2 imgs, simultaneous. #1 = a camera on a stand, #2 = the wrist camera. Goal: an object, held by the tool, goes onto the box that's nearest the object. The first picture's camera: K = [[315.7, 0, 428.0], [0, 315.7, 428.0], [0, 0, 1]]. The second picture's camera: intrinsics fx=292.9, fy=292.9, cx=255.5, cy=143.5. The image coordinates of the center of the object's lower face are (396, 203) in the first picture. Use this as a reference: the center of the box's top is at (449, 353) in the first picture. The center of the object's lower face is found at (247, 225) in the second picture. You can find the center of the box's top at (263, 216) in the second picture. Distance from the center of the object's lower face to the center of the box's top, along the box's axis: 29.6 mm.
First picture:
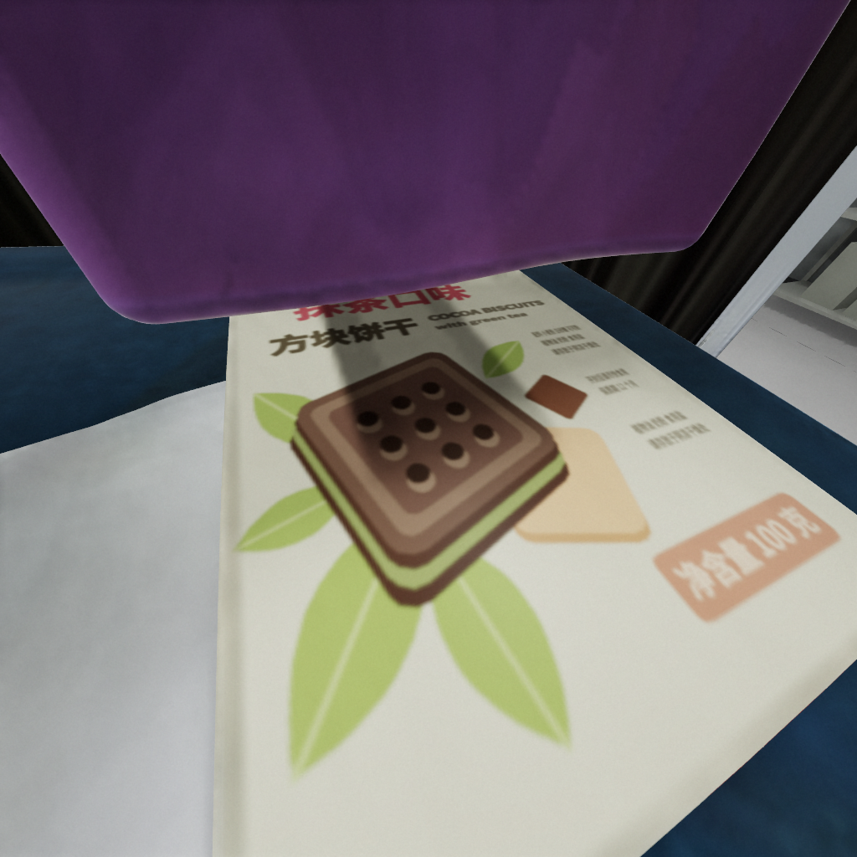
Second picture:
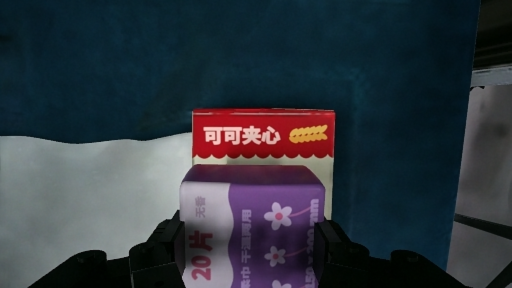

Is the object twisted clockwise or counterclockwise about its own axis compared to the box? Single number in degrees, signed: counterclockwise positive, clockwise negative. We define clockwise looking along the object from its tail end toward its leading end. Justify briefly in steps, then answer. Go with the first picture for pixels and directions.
Across its leading end, its midline runs from (176, 212) to (552, 196)
Matched to the box, that would run from (176, 212) to (552, 196)
So it's rolled about 0°
Answer: 0
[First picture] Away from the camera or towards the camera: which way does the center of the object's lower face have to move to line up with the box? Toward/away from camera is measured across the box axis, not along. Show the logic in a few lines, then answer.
The first picture: leading end at (396, 203), box at (449, 353)
The second picture: leading end at (247, 225), box at (263, 216)
Let g be the gap along the axis, d the offset away from the first picture's camera, and s the offset to the right in the first picture
s ≈ -13.3 mm
In the first picture it looks 25.0 mm out along the axis: 0.83 g + 0.55 d + 0.06 s = 25.0
In the second picture it looks 3.1 mm out along the axis: 0.39 g - 0.76 d + 0.51 s = 3.1
Solving: g = 29.6 mm, d = 2.2 mm
Answer: towards
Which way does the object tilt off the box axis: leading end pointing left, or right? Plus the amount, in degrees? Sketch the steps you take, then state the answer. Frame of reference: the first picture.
Leading end at (396, 203)
20 mm back along its center line: (391, 24)
If it were straight, that would be at (395, 24)
The difference has a component of 4.1 px left
At about 7.48 px/mm, that's 4.1 / 7.48 = 0.5 mm
Its tail end leans asin(0.5 / 20) = 1° that way, so its leading end points right
Answer: 1° right
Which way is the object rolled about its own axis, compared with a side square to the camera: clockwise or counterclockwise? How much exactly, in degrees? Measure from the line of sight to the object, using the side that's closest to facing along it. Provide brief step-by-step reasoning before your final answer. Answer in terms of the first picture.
Across its leading end, its midline runs from (176, 212) to (552, 196)
Square to the camera, that would run from (194, 195) to (578, 209)
So it's rolled about 17° counterclockwise
Answer: 17° counterclockwise
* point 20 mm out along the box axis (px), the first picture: (461, 269)
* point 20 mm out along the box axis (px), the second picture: (265, 229)
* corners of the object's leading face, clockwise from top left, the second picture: (189, 163), (307, 165), (302, 282), (191, 282)
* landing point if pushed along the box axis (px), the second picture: (247, 207)
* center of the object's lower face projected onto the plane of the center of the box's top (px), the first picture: (396, 345)
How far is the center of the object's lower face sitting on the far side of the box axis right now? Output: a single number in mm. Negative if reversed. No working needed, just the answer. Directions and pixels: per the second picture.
-8.5
